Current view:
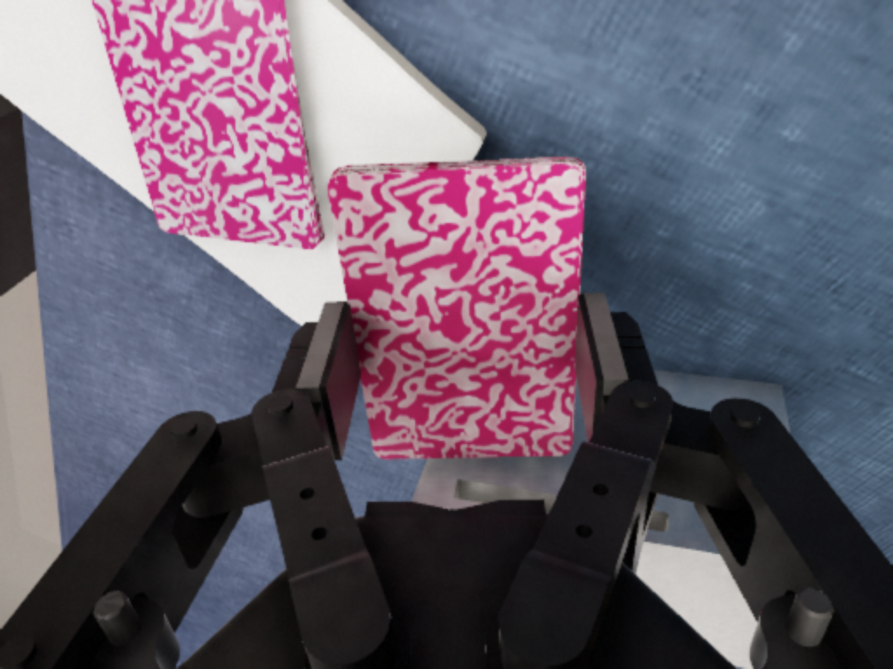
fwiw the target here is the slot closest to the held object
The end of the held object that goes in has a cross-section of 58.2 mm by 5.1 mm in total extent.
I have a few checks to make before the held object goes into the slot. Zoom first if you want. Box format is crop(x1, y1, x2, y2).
crop(210, 120, 750, 660)
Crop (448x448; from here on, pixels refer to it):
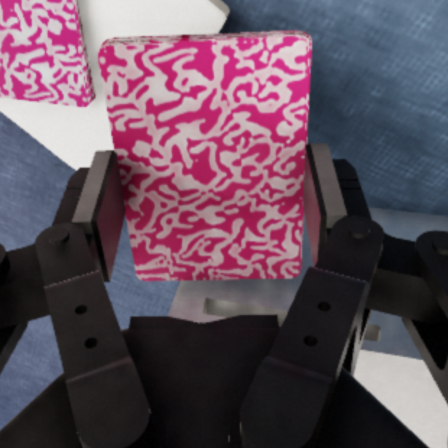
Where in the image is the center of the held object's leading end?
x=217, y=276
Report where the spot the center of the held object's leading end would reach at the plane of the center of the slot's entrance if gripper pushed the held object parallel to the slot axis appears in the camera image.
x=218, y=290
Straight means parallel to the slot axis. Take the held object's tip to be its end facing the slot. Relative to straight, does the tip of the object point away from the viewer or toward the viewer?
toward
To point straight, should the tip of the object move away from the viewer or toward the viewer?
away
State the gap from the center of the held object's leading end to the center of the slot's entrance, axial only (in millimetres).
7 mm
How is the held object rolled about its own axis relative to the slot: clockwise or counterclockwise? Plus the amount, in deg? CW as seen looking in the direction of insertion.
Counterclockwise, 12 deg
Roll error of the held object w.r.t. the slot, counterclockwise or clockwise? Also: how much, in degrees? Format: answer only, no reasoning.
Counterclockwise, 12 deg
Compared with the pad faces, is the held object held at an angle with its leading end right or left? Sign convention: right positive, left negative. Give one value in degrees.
0
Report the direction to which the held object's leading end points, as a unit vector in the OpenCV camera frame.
[0.07, 0.83, 0.55]
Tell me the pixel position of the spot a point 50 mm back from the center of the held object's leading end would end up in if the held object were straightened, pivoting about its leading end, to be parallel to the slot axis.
x=211, y=162
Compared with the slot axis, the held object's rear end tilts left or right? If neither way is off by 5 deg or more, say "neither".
neither
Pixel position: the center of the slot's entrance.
x=288, y=319
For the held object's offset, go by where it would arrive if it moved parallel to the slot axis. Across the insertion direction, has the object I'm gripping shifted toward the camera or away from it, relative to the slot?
It has shifted away from the camera.
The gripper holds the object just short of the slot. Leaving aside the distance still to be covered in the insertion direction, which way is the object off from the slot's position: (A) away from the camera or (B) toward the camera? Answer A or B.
A
